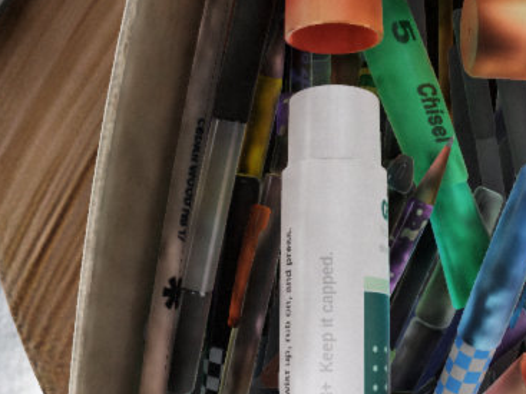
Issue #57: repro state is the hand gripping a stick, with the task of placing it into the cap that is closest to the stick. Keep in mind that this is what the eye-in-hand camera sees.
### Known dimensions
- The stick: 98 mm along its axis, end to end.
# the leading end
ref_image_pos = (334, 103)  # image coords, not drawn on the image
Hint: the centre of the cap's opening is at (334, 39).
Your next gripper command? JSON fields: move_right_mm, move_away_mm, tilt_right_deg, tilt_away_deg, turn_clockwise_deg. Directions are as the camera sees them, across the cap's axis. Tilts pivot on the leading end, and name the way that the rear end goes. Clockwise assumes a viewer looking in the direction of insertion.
{"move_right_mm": 0.2, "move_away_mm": 0.2, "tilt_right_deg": 0, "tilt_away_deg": 8, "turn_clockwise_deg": 0}
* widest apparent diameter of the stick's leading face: 90 px
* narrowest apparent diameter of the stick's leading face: 35 px
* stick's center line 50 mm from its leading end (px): (334, 295)
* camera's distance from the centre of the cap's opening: 18.5 cm
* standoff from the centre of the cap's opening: 18 mm
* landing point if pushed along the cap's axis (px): (333, 38)
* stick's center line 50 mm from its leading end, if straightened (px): (336, 297)
